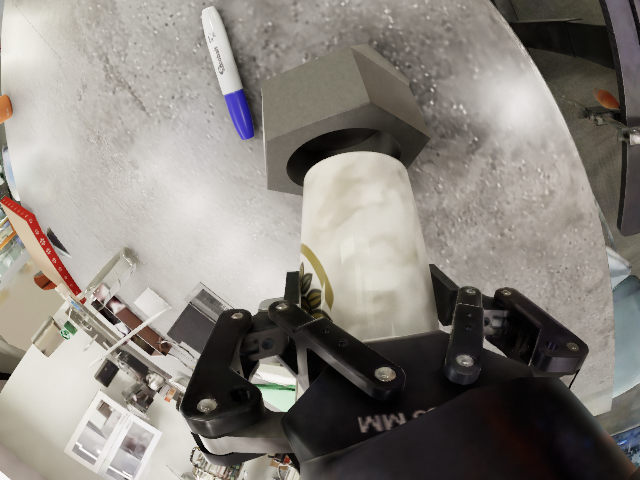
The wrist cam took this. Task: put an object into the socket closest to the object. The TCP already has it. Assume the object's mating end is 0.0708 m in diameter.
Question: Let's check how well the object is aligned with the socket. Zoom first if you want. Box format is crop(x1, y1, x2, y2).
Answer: crop(170, 80, 480, 390)
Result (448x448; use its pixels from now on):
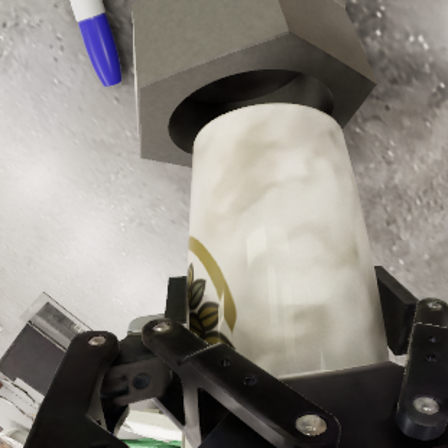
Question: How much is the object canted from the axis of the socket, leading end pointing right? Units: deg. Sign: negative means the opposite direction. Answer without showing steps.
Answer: +6
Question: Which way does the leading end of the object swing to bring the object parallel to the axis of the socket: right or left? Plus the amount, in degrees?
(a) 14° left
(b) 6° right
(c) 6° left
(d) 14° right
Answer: c
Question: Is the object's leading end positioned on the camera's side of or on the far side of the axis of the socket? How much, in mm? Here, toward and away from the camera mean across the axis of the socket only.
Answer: camera's side, 0.3 mm
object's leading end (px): (267, 139)
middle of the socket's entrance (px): (252, 121)
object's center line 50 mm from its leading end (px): (278, 250)
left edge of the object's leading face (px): (197, 148)
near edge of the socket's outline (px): (239, 72)
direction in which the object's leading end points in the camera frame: [-0.05, -0.96, 0.26]
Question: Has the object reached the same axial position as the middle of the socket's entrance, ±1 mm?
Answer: no
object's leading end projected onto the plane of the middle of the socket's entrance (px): (263, 119)
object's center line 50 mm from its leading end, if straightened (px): (291, 248)
